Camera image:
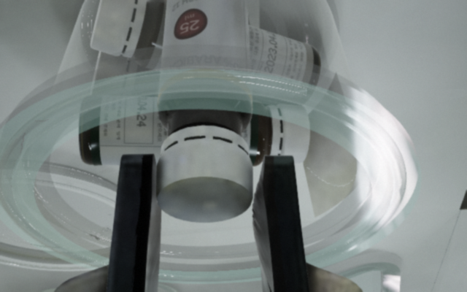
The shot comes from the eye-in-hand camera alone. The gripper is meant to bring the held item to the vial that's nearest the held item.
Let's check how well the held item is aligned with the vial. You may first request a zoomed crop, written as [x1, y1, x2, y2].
[90, 100, 260, 270]
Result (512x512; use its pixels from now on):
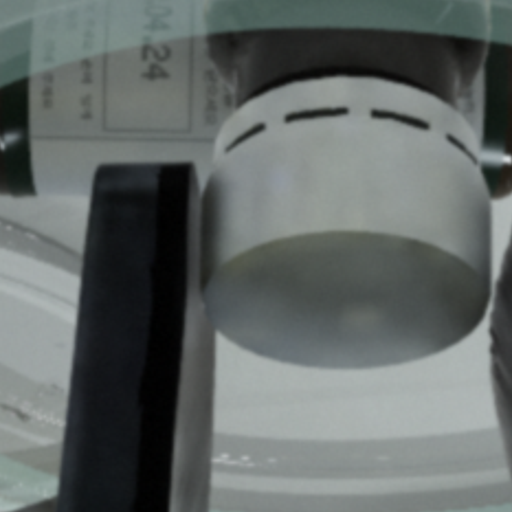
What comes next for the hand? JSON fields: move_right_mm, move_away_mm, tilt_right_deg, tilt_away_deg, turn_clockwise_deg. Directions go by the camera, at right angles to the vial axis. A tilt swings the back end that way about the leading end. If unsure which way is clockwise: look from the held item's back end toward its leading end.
{"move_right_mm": -0.2, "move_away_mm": 1.6, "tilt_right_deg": 0, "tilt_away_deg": 0, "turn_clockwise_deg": 0}
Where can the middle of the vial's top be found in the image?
(345, 135)
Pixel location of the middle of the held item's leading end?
(347, 155)
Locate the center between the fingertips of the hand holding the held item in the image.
(346, 218)
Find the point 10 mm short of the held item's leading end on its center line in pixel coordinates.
(346, 266)
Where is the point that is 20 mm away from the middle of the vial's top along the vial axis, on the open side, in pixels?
(341, 361)
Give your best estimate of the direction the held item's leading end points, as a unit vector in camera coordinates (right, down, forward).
[-0.03, -0.82, 0.58]
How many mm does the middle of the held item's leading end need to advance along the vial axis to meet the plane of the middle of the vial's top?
3.0 mm
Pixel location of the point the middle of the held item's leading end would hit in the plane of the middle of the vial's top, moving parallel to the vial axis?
(347, 124)
